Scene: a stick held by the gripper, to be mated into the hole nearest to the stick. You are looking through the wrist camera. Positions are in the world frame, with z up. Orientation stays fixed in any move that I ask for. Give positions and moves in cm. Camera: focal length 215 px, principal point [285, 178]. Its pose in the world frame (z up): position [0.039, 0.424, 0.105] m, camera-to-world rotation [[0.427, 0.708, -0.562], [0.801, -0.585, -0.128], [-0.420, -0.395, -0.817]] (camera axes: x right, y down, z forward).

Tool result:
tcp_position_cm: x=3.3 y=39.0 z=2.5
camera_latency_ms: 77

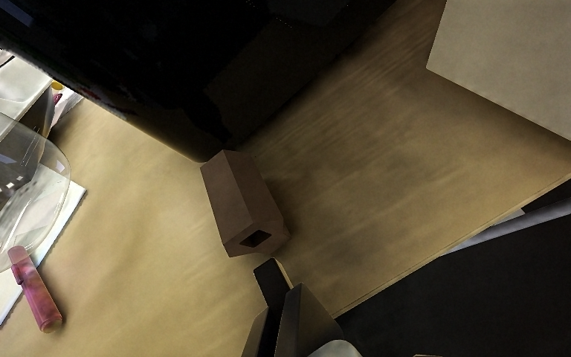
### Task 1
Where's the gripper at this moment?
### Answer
x=3.3 y=39.0 z=2.5
